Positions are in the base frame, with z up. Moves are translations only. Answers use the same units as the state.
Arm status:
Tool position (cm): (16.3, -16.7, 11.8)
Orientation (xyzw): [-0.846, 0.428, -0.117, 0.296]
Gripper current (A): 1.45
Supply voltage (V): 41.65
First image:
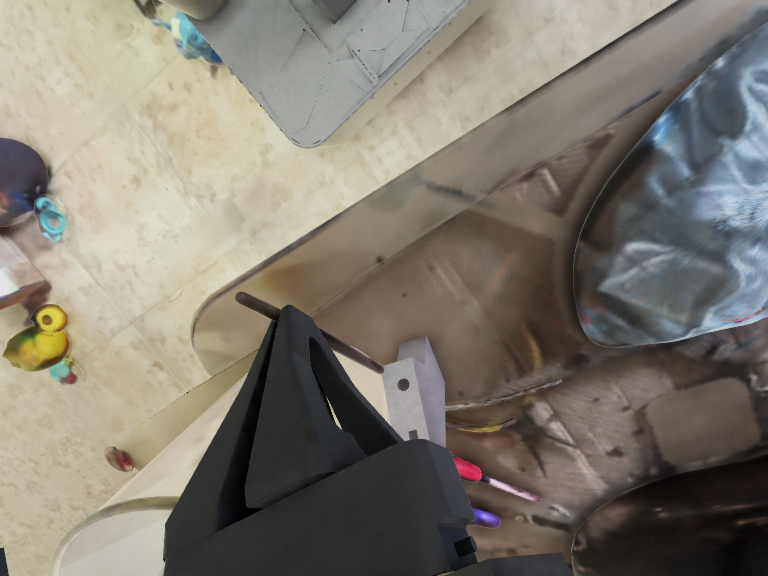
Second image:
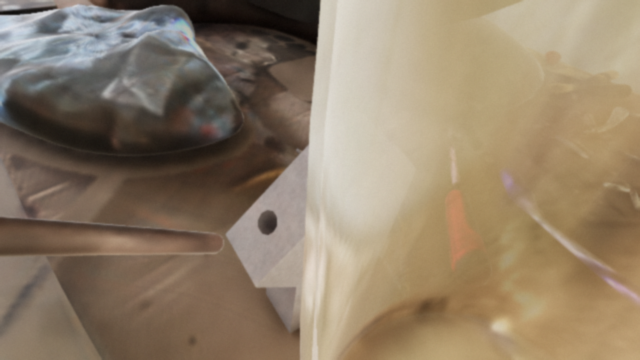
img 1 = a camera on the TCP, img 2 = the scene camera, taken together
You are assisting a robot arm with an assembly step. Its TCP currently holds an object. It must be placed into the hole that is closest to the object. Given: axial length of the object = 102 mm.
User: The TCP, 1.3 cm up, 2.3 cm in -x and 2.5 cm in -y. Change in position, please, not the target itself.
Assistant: (-2.3, -2.5, 1.3)
